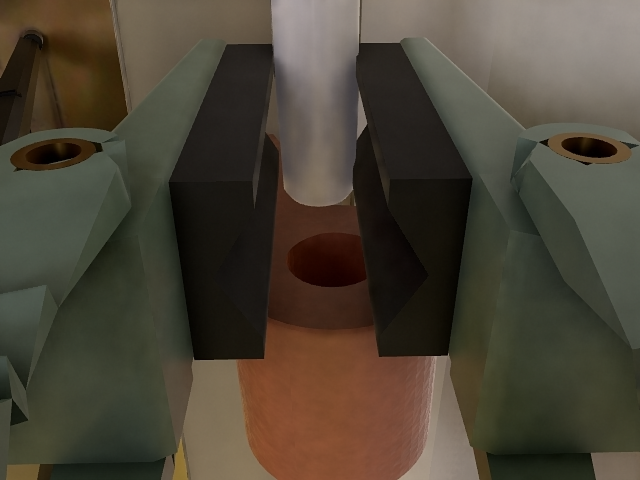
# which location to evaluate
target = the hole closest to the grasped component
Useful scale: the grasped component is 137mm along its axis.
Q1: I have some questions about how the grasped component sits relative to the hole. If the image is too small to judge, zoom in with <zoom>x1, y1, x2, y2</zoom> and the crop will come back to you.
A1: <zoom>130, 10, 520, 400</zoom>
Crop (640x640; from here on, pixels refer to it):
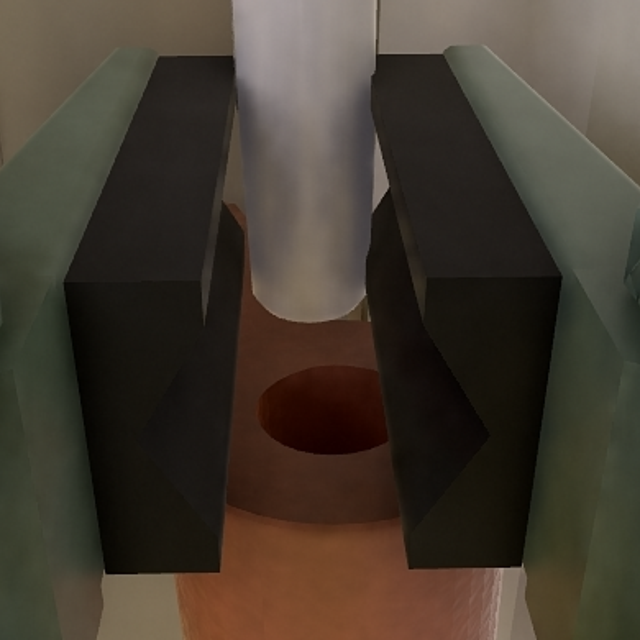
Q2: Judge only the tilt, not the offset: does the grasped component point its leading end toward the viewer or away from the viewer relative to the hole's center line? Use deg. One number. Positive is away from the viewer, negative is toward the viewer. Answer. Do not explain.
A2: 0
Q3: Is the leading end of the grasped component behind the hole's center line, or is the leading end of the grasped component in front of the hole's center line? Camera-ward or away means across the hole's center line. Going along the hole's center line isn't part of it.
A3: behind
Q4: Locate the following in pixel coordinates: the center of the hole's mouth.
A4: (335, 407)
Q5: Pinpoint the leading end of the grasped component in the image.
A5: (310, 299)
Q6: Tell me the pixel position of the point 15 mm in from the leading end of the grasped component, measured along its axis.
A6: (307, 163)
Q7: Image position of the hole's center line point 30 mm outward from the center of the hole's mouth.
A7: (330, 141)
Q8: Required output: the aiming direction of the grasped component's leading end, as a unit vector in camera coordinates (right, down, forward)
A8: [0.02, 0.84, 0.54]
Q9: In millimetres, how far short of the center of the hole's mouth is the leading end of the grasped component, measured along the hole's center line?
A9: 12.0 mm
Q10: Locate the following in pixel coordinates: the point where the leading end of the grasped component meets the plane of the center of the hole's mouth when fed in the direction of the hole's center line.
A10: (313, 394)
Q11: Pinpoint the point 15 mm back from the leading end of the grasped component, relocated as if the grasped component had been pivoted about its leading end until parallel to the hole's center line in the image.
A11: (306, 163)
